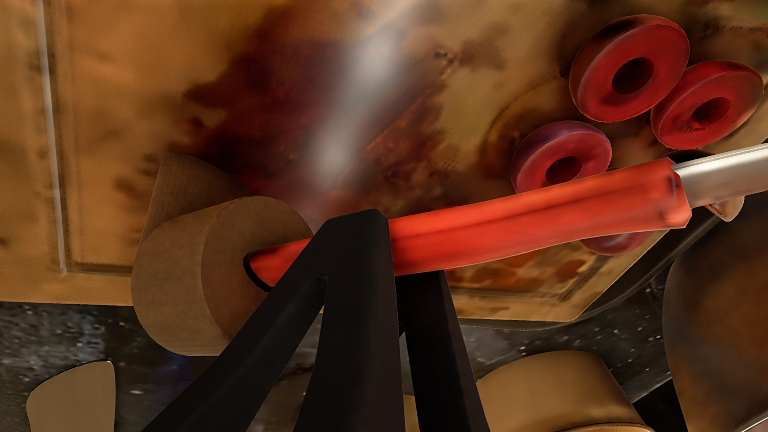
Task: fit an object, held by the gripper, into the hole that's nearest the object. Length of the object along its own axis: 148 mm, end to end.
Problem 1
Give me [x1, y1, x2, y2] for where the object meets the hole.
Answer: [170, 62, 540, 432]
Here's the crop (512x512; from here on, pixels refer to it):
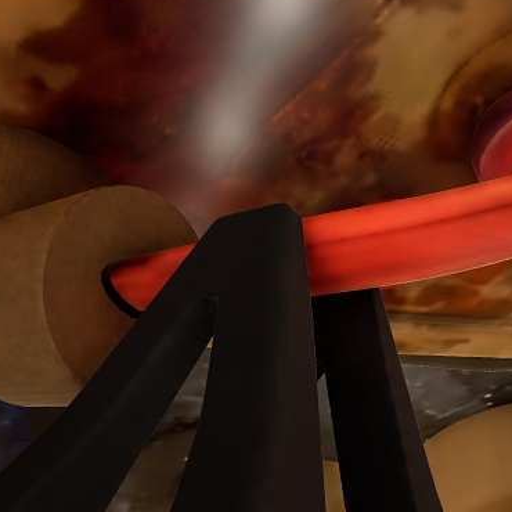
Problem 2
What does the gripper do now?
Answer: Tilt the object's tail end 3° away from the camera, pivoting on its leading end. Then push it straight in.
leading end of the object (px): (140, 289)
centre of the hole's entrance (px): (138, 291)
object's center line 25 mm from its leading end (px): (239, 271)
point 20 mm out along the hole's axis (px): (220, 278)
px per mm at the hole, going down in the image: 5.6
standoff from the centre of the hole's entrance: 0.6 mm
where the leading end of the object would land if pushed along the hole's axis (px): (138, 290)
